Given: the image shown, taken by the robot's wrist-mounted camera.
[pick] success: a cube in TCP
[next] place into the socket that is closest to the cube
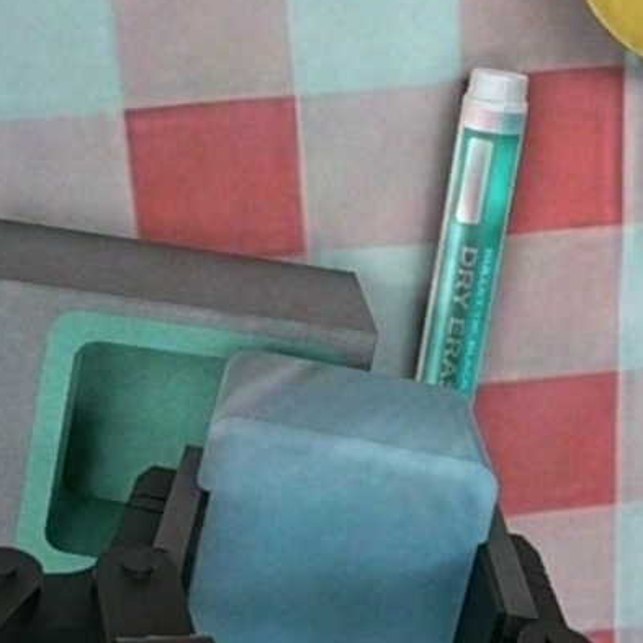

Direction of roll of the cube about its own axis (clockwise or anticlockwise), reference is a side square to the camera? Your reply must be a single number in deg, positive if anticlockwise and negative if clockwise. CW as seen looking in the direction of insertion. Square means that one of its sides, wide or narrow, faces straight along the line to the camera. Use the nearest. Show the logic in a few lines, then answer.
Across its leading end, its midline runs from [206, 457] to [446, 503]
Square to the camera, that would run from [204, 479] to [448, 481]
So it's rolled about 11° clockwise
=> -11

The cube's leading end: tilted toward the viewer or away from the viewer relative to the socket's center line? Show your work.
Leading end at [326, 480]
30 mm back along its center line: [326, 556]
If it were straight, that would be at [342, 566]
The difference has a component of 10.0 px toward the viewer
At about 4.73 px/mm, that's 10.0 / 4.73 = 2.1 mm
Its tail end leans asin(2.1 / 30) = 4° that way, so its leading end points away from the viewer
=> away

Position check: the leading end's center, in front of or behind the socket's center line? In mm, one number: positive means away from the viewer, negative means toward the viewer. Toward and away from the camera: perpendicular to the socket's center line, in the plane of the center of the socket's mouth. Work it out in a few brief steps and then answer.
Leading end at [326, 480], socket at [179, 468]
Gap along the axis ≈ 7.3 mm
Pushed straight in, it lands at [323, 463]
Its miss has a component of 4.2 px away from the viewer
Scale that way ≈ 4.09 px/mm
Offset = 4.2 / 4.09 = 1.0 mm
=> 1.0
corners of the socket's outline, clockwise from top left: [70, 336], [322, 371], [279, 586], [40, 560]
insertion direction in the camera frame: [-0.08, -0.27, 0.96]
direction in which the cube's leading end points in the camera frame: [0.02, -0.20, 0.98]
